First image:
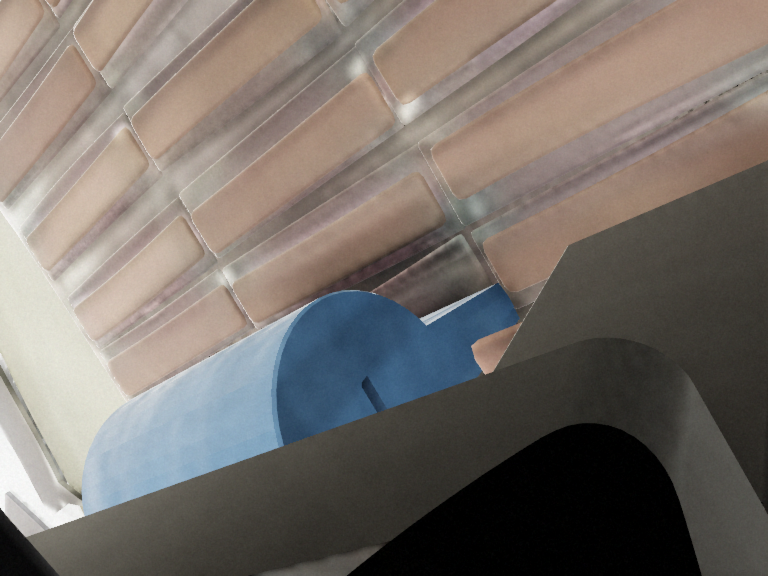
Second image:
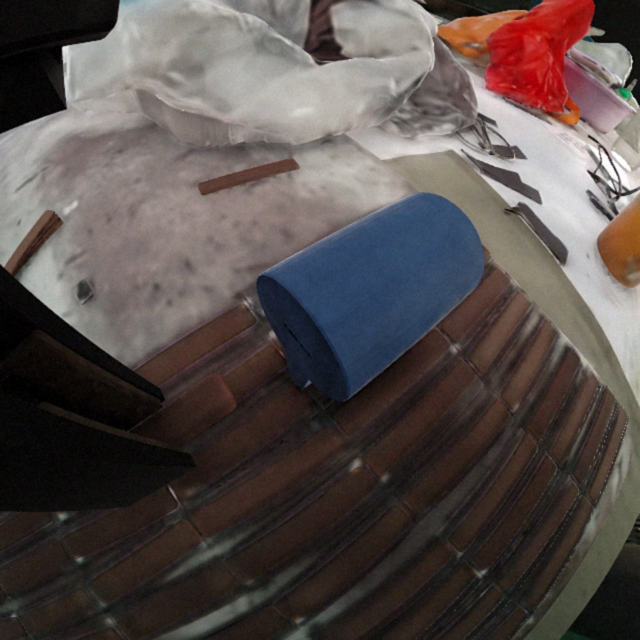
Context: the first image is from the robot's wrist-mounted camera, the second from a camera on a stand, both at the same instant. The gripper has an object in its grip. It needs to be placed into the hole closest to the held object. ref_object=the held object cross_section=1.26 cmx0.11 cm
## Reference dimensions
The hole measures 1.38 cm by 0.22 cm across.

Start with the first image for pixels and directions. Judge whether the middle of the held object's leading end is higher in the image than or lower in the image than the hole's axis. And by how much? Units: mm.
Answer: 0.3 mm lower
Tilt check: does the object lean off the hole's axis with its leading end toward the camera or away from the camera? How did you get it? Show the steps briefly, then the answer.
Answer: If it were straight, the object would be seen about 52° from end-on
It's seen about 61° from end-on
Its rear end leans 61 - 52 = 9° away from the camera, so its leading end points toward the camera
Answer: Toward
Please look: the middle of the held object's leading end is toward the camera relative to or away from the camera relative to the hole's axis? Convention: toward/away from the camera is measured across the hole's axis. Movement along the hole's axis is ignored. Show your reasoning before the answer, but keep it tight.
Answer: The first image: leading end at (489,381), hole at (385,416)
The second image: leading end at (227,386), hole at (297,340)
Let g be the gap along the axis, d the offset away from the first image's camera, and s the offset downward in the first image
s ≈ 0.3 mm
In the first image it looks 14.7 mm out along the axis: 0.71 g + 0.7 d = 14.7
In the second image it looks 21.5 mm out along the axis: 0.97 g + 0.25 d = 21.5
Solving: g = 22.7 mm, d = -2.0 mm
Answer: Toward
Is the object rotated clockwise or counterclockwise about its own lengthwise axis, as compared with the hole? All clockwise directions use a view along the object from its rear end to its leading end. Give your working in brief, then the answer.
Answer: Across its leading end, its midline runs from (466,348) to (511,413)
Matched to the hole, that would run from (468,344) to (508,418)
So it's rolled about 12° counterclockwise
Answer: Counterclockwise
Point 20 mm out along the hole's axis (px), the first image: (481,381)
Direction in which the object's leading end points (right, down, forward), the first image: [-0.77, 0.35, 0.54]
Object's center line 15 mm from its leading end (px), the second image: (182,416)
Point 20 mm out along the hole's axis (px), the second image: (237,381)
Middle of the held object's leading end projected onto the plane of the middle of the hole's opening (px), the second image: (298,338)
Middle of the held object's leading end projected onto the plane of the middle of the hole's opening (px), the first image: (377,421)
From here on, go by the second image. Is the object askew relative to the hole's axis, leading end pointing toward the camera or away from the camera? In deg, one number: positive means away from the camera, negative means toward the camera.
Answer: -9
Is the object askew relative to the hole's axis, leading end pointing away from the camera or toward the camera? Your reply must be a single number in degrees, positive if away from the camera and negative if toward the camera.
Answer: -9
